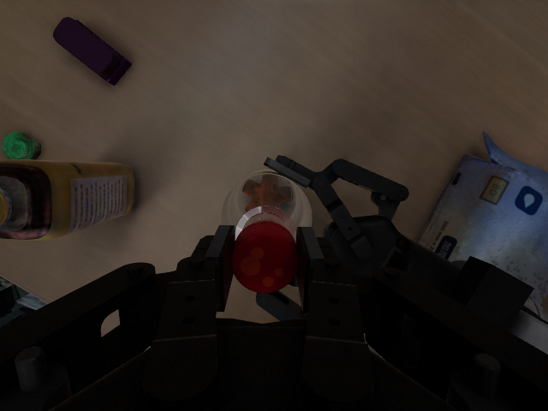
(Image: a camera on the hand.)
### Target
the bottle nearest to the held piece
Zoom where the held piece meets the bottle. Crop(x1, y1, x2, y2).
crop(200, 190, 330, 320)
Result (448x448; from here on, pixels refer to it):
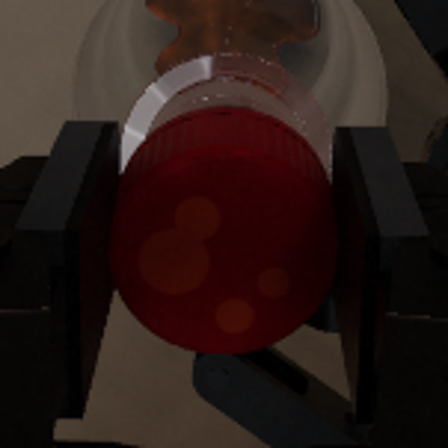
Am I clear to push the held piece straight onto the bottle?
No. Swing the held piece's tail end 10° toward the top of the picture, pivoting on its leading end. Move the held piece 2 mm toward the top of the picture. Then slide it straight on.
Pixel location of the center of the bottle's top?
(225, 180)
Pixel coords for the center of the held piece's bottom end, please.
(224, 207)
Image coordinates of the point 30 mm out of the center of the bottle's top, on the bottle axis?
(227, 236)
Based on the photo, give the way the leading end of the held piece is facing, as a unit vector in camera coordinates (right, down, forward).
[-0.02, -0.28, 0.96]
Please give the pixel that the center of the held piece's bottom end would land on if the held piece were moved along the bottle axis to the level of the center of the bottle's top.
(224, 195)
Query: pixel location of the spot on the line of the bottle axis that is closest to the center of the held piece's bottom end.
(225, 190)
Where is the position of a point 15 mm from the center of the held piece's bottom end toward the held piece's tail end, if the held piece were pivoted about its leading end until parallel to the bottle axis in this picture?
(225, 236)
